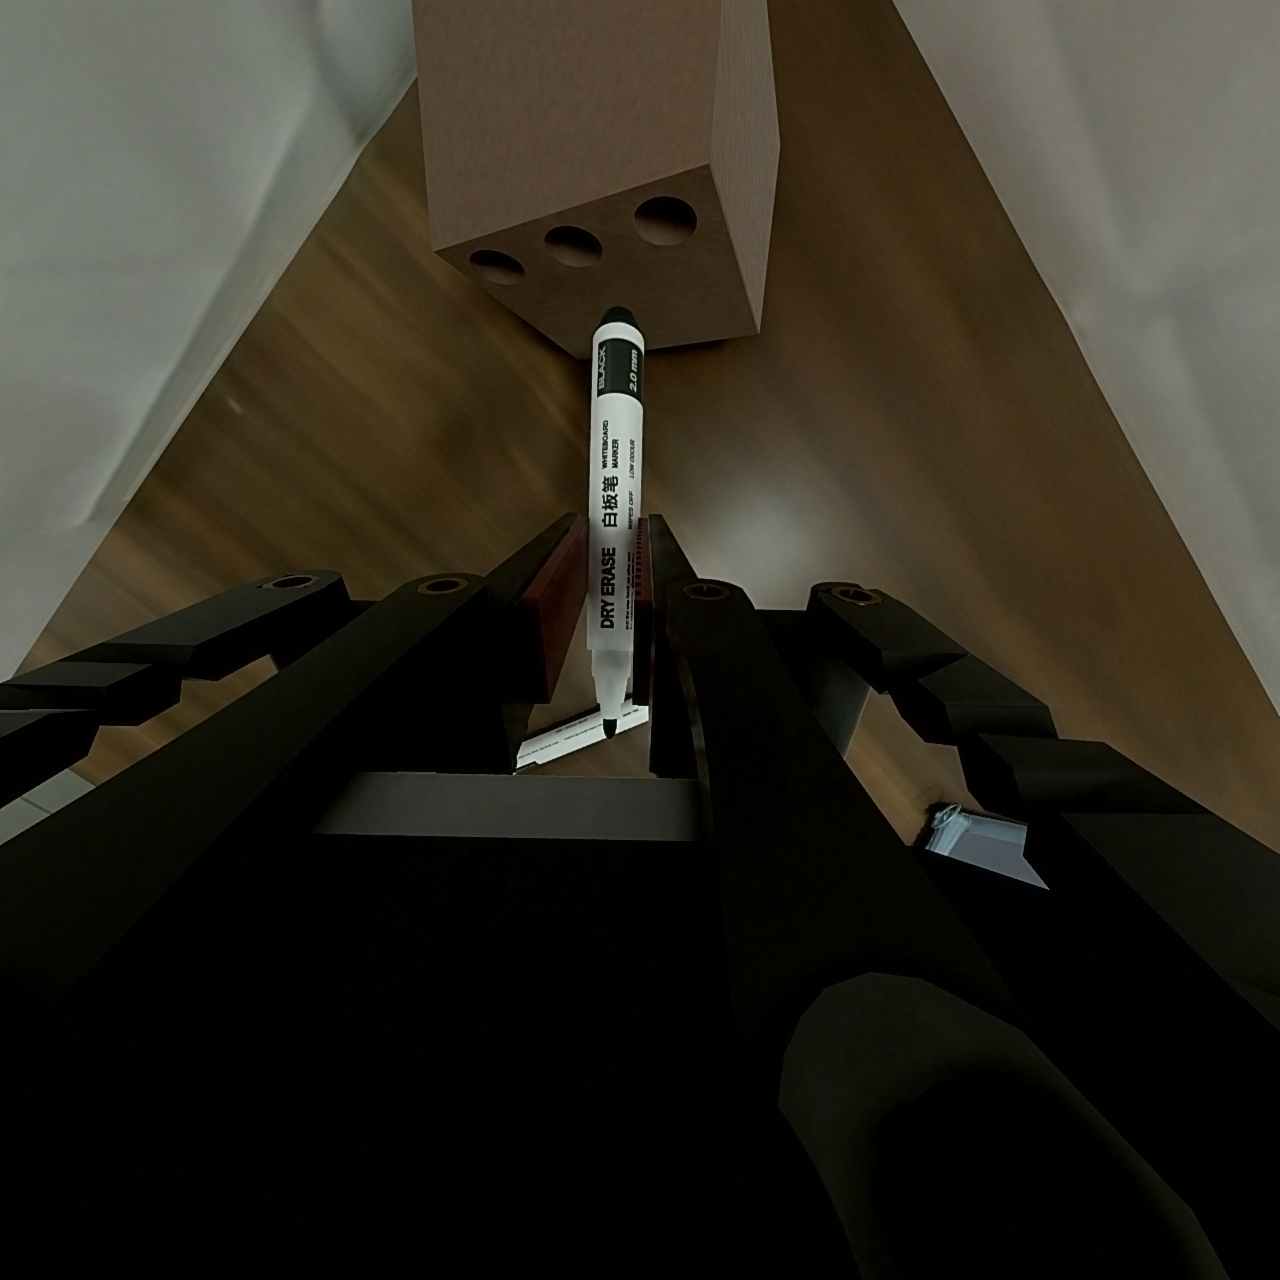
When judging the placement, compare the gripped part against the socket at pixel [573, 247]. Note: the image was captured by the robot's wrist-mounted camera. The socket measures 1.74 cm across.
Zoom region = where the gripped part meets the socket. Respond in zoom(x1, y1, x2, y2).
zoom(460, 180, 800, 520)
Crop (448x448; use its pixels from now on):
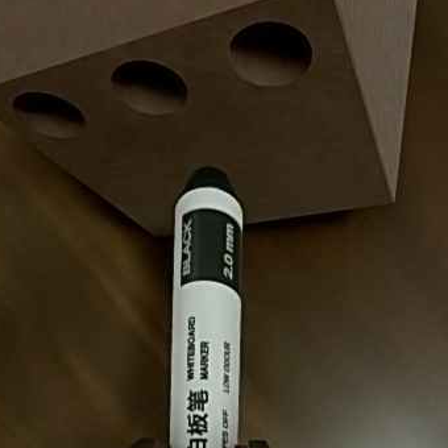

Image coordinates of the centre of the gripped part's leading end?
(209, 182)

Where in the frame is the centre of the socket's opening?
(149, 89)

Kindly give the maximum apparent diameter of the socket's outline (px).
79

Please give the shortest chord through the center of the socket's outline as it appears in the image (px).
51

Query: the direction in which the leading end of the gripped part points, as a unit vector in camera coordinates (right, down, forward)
[0.02, -1.00, 0.00]

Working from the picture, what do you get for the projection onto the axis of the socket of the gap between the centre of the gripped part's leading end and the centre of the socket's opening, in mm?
15

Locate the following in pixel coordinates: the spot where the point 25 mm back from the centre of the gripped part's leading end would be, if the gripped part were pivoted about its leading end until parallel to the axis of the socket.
(206, 296)

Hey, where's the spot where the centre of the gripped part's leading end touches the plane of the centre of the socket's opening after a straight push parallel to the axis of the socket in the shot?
(211, 110)

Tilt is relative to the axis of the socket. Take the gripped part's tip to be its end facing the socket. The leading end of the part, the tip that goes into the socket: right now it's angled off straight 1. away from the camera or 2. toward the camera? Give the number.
1

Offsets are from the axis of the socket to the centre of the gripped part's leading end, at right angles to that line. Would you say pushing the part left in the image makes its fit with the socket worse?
No

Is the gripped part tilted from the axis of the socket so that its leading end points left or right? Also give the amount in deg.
1° right

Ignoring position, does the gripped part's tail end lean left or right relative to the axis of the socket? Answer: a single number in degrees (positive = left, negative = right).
+1

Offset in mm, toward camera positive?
-4 mm

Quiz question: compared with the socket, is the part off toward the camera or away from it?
Away from it
